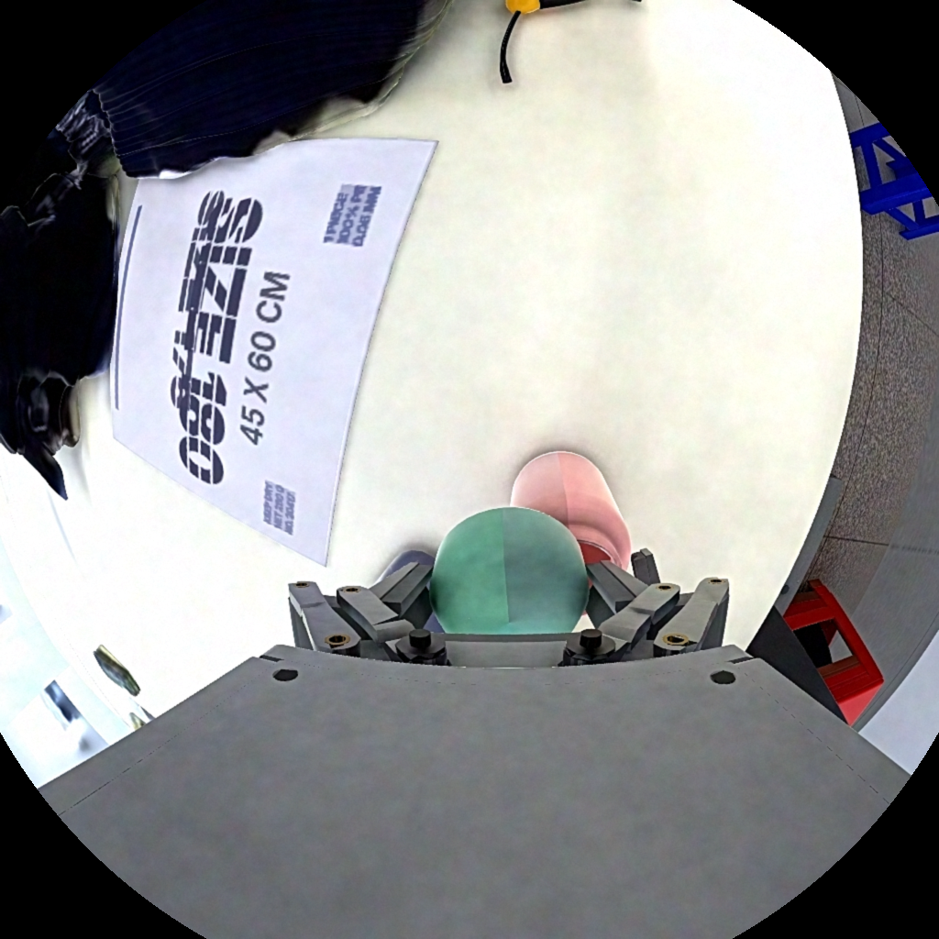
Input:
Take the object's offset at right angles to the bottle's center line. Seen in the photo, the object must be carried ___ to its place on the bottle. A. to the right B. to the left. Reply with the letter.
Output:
A
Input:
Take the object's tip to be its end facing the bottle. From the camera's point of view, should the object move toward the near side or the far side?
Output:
Toward the far side.
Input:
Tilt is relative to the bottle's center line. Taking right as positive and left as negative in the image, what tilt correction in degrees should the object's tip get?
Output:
4°
